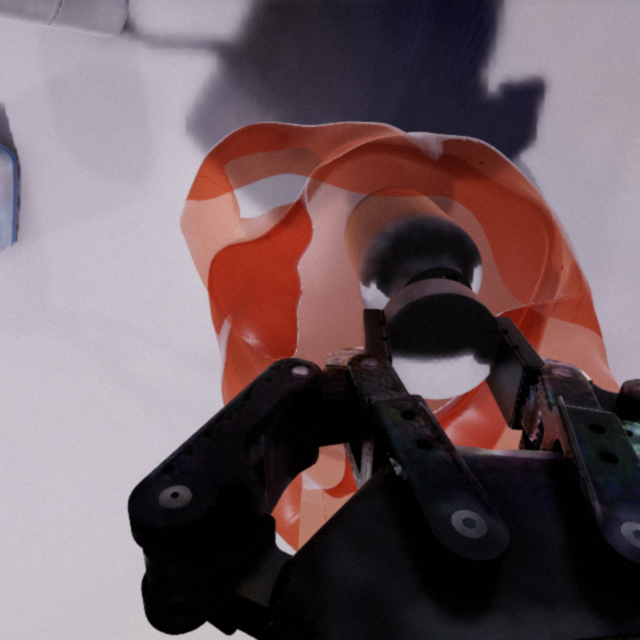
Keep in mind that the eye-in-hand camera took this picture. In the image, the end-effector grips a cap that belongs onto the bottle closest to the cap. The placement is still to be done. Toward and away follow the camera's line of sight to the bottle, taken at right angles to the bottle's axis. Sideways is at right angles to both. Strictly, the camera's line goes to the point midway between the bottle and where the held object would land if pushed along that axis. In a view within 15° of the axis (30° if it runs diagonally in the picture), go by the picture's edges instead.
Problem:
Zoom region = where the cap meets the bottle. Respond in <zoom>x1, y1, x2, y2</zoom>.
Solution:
<zoom>300, 210, 530, 440</zoom>
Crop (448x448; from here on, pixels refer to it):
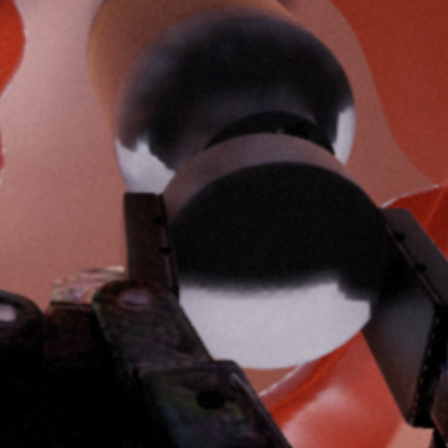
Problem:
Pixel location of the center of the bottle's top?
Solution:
(264, 180)
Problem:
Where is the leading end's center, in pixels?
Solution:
(258, 235)
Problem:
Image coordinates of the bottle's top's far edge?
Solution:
(295, 233)
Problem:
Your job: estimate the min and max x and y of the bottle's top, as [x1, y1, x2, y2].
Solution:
[191, 110, 337, 244]
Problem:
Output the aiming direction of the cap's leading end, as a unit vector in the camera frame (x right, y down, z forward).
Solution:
[0.04, -0.39, 0.92]
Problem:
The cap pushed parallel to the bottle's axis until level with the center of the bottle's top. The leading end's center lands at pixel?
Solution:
(223, 175)
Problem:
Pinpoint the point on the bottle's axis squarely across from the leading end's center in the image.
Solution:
(303, 241)
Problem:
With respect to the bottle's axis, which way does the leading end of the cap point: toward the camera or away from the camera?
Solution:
Away
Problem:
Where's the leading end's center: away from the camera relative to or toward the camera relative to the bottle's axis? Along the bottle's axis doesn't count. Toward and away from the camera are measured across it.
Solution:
Toward
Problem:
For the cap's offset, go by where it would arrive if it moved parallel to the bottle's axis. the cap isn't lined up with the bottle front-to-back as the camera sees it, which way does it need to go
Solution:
back, away from the camera
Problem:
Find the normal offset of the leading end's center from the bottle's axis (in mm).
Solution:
8.8 mm
